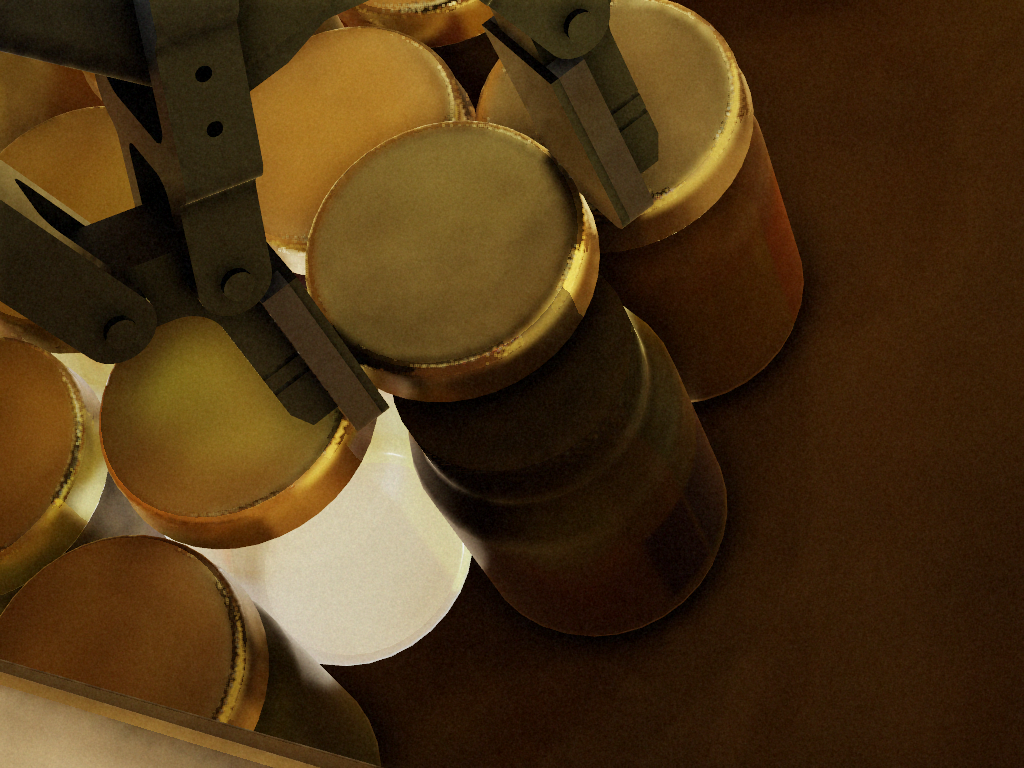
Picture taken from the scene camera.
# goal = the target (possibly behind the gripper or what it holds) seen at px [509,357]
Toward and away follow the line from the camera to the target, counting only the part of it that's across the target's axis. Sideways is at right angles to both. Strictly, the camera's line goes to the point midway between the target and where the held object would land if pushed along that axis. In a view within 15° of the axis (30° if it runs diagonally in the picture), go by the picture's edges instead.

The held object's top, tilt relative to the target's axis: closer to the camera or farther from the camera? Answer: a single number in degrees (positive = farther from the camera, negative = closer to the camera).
-3

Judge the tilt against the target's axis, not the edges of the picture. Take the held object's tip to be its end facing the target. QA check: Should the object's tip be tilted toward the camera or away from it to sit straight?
The tip should be tilted 3° toward the camera.

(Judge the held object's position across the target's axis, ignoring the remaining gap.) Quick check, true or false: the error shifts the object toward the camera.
False

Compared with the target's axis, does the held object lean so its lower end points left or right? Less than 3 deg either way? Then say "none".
none

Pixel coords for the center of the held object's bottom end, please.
(456, 270)

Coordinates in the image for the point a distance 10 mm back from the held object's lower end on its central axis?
(442, 243)

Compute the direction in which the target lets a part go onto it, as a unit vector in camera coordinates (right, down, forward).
[0.27, 0.45, 0.85]

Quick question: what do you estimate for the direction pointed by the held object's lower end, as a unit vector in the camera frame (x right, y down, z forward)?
[0.22, 0.42, 0.88]

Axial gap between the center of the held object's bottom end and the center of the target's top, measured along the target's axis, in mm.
6 mm

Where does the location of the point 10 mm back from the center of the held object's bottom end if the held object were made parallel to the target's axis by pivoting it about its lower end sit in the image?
(439, 241)
